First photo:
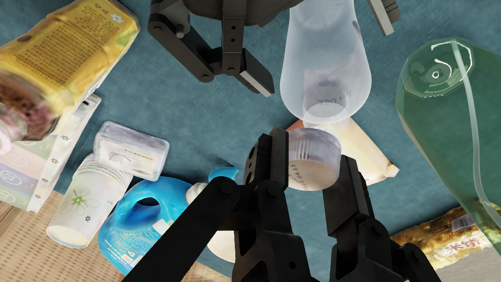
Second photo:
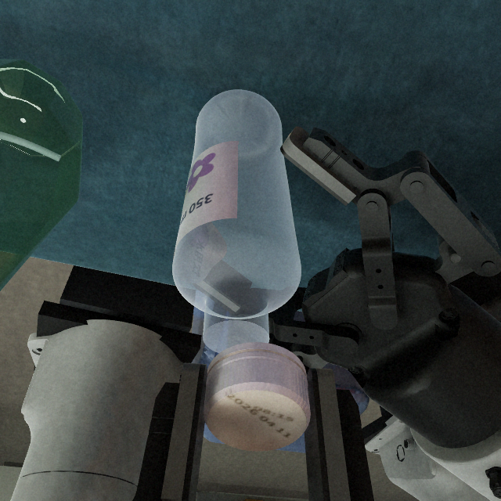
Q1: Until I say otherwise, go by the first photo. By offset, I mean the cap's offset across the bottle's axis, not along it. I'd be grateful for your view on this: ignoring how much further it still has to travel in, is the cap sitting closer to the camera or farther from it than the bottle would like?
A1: farther
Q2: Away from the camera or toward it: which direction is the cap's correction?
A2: Toward the camera.
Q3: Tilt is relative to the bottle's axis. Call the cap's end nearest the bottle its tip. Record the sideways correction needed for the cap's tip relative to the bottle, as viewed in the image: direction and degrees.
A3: Left, 6°
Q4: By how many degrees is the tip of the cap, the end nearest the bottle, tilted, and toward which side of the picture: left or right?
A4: 6° to the right
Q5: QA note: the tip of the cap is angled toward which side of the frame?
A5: Right
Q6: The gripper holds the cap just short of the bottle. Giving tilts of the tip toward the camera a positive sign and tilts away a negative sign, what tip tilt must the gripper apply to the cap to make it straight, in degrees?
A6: -12°
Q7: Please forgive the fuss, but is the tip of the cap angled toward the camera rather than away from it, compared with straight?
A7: Yes
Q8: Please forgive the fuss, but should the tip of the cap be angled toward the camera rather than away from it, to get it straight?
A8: No
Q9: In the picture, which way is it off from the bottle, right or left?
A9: left
